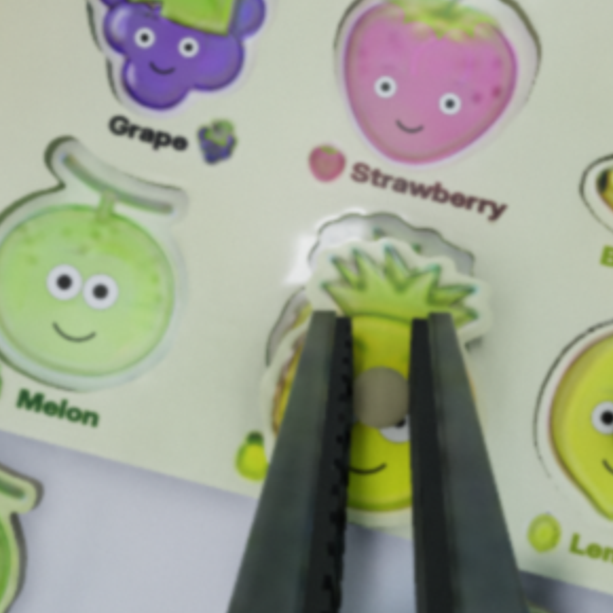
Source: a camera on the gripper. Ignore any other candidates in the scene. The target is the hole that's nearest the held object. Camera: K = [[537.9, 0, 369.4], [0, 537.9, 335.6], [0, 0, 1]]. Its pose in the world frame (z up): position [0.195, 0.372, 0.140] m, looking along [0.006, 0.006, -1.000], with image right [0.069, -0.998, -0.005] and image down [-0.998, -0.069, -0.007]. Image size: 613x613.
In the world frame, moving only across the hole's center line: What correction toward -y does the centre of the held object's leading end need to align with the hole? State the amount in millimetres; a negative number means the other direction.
-1
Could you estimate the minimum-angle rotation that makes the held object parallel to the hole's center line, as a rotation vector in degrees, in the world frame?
[0, 6, 0]
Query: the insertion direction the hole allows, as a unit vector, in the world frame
[0.00, 0.00, -1.00]
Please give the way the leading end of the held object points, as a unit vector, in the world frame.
[0.10, 0.00, -1.00]
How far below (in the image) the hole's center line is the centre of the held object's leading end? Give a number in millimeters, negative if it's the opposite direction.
+9
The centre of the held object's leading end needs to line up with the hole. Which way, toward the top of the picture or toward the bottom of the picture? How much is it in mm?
9 mm up
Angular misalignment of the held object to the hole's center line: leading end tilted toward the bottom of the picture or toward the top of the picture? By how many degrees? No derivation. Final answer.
6° up
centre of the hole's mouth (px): (375, 341)
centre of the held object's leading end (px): (378, 382)
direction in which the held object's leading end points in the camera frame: [0.01, -0.09, 1.00]
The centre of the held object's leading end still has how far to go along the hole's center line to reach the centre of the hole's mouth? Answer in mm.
Can't tell exactly when looking along the axis: about 6 to 20 mm. A look from the side would help.
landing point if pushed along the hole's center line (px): (378, 377)
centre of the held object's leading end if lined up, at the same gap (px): (376, 341)
